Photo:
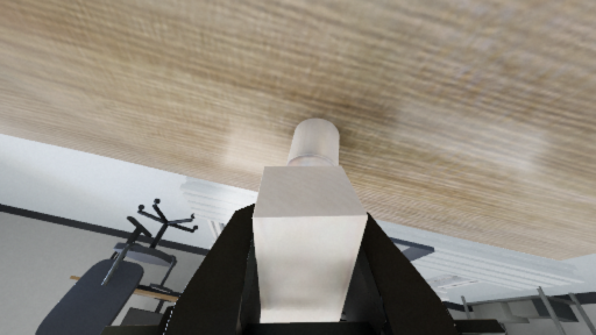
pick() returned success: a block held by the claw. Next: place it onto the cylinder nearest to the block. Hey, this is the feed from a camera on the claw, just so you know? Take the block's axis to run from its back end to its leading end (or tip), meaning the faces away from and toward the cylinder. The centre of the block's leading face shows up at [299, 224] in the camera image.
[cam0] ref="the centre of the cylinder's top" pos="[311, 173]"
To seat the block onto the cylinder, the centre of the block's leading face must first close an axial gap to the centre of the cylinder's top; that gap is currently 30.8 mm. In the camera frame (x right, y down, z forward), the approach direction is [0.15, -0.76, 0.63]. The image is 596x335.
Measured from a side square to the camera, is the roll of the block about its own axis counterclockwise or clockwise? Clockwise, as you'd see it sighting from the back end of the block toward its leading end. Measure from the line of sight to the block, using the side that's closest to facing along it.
clockwise
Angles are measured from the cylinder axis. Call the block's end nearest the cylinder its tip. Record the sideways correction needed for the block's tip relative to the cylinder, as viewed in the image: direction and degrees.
Right, 10°
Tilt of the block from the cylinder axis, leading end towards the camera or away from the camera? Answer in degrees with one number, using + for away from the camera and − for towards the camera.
22
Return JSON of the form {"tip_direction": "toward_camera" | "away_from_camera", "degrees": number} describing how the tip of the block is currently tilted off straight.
{"tip_direction": "away_from_camera", "degrees": 22}
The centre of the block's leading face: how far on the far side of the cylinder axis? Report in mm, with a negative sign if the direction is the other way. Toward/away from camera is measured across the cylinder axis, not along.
-0.4
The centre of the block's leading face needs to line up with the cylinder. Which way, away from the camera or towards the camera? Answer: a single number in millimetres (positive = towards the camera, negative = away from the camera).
-0.4
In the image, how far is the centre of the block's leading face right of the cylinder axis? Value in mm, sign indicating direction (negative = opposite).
-2.0
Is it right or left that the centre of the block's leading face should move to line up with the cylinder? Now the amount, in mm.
right, 2.0 mm
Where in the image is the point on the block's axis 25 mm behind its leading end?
[303, 277]
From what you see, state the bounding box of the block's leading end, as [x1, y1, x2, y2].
[263, 163, 341, 268]
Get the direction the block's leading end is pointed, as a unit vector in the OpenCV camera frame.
[-0.05, -0.48, 0.88]
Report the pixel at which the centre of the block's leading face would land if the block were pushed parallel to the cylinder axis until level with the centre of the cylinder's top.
[307, 172]
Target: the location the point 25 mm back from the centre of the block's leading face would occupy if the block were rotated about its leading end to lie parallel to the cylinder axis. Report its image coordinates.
[289, 287]
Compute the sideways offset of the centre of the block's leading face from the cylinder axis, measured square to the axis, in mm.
2.0 mm
